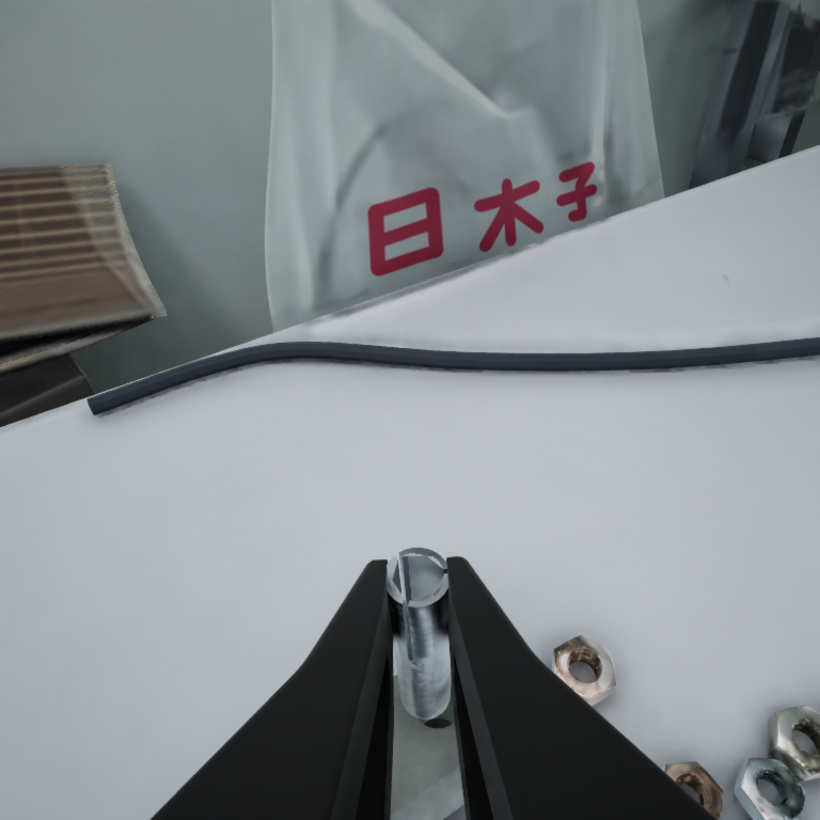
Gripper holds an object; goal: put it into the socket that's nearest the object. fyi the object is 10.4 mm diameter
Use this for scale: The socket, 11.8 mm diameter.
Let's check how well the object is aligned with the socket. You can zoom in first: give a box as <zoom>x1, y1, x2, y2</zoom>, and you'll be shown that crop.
<zoom>310, 590, 510, 790</zoom>
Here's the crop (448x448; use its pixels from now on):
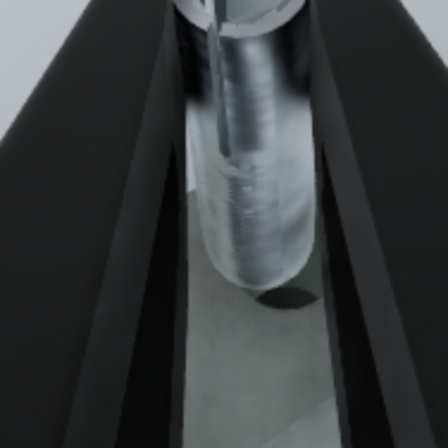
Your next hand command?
Shift the object 2.5 mm right and 3.6 mm to the far side. Then slide it straight in.
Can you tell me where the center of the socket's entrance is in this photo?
x=285, y=247
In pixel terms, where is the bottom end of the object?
x=258, y=230
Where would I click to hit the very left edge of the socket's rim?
x=227, y=250
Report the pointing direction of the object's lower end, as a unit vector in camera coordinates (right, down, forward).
[0.05, 0.71, 0.71]
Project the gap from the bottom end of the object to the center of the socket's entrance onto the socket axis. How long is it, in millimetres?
14.3 mm
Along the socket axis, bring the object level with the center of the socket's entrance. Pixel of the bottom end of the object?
x=262, y=285
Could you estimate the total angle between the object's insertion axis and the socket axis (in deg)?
0 degrees
